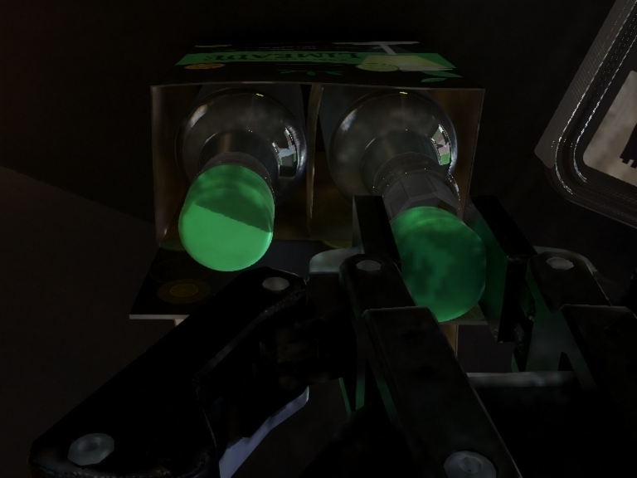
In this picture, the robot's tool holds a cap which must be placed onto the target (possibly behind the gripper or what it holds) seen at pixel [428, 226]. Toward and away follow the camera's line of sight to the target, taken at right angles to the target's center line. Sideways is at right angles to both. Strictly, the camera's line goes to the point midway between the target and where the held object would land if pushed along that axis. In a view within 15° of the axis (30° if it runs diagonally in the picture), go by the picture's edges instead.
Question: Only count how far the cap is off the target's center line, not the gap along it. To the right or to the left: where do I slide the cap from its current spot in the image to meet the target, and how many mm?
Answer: To the right, 4.3 mm
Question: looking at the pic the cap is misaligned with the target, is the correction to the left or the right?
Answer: to the right
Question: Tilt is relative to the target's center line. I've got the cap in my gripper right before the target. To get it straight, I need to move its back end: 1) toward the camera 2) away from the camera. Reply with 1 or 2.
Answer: 2
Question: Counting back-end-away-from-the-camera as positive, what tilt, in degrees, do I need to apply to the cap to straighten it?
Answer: 10 degrees
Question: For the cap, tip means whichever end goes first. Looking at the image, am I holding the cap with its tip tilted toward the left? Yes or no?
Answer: Yes
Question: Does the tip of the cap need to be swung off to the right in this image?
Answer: Yes.
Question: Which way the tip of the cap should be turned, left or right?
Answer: It should be turned to the right.
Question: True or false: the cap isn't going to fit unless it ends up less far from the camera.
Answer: True
